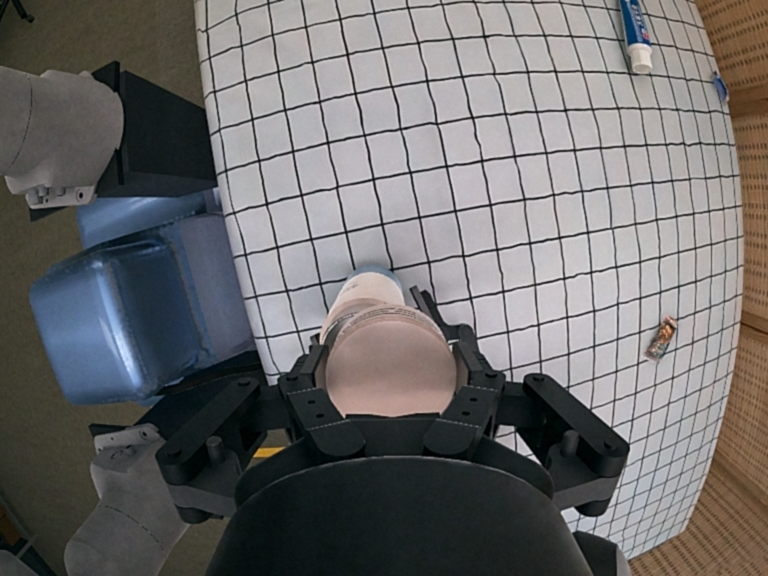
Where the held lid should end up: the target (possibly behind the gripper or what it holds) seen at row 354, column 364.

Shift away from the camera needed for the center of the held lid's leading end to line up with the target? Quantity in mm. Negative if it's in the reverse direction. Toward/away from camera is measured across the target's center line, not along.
8.1
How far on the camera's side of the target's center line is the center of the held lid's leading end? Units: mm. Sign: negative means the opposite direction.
8.1
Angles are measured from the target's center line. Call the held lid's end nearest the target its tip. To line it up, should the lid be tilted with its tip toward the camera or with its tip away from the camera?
Tilt it 2.6° with its tip toward the camera.
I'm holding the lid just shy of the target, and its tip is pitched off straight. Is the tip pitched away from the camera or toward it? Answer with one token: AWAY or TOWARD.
AWAY
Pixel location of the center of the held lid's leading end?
(390, 360)
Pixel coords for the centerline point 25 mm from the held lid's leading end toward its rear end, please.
(391, 379)
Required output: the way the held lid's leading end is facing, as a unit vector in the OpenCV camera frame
[0.00, -0.17, 0.99]
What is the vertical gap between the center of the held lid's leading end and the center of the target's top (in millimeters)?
25.9 mm
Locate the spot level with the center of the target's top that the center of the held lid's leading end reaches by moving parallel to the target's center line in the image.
(389, 343)
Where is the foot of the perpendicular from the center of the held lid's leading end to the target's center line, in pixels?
(361, 372)
